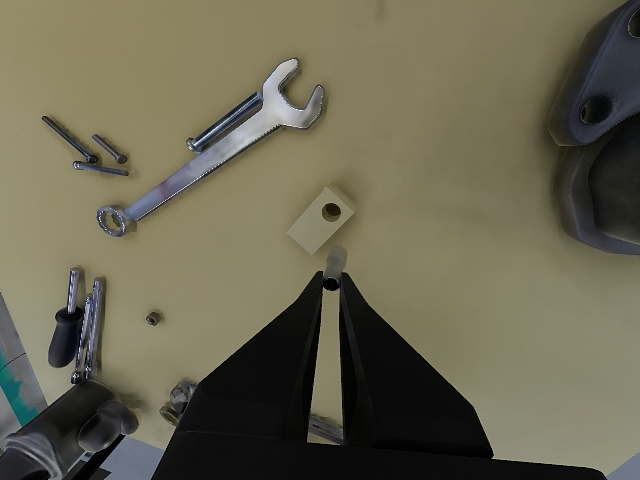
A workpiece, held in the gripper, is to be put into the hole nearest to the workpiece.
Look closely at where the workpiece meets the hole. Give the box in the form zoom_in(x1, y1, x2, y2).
zoom_in(290, 190, 400, 300)
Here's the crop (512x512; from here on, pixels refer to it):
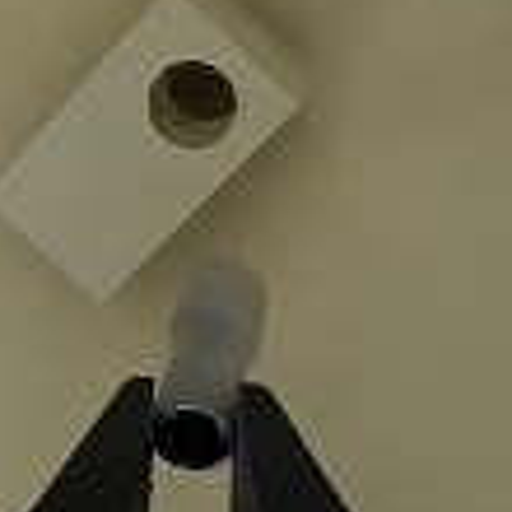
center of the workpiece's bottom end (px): x=224, y=294
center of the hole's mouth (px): x=191, y=105
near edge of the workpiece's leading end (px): x=239, y=261
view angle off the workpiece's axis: 39 degrees
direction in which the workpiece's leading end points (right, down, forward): [0.20, -0.57, 0.80]
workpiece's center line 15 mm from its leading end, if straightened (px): x=208, y=349
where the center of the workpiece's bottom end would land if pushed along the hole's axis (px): x=235, y=251
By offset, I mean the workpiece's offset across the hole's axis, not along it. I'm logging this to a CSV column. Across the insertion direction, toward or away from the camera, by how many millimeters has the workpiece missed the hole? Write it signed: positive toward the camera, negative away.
-16.9
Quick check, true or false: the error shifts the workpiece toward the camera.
False
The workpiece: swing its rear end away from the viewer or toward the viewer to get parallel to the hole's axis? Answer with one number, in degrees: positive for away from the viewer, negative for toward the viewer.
-14
